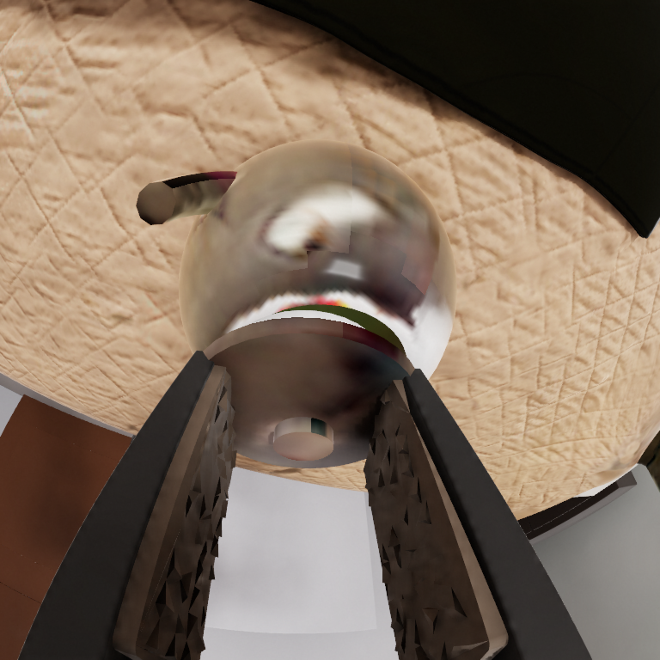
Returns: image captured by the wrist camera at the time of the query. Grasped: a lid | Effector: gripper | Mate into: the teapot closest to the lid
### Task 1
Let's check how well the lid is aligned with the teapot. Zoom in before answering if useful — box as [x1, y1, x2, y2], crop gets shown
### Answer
[90, 150, 460, 520]
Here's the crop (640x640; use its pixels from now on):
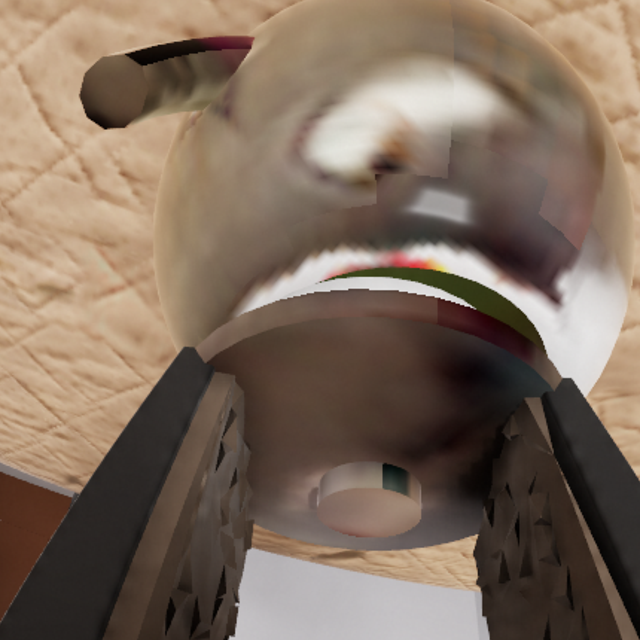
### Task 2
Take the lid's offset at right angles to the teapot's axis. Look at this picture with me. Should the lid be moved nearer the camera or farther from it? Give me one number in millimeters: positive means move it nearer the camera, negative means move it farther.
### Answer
-2.2 mm
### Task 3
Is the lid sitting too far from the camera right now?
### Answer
No
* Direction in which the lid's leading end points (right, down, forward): [-0.02, -0.65, 0.76]
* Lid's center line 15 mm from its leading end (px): [369, 494]
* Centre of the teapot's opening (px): [397, 393]
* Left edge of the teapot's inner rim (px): [245, 391]
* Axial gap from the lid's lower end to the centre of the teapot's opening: 1.6 mm
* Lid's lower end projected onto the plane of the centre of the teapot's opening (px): [373, 381]
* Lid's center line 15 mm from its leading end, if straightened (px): [371, 493]
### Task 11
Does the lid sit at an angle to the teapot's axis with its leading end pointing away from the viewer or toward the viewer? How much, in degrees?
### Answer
Toward, 1.1°
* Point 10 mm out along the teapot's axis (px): [398, 455]
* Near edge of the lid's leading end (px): [370, 276]
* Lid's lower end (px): [373, 390]
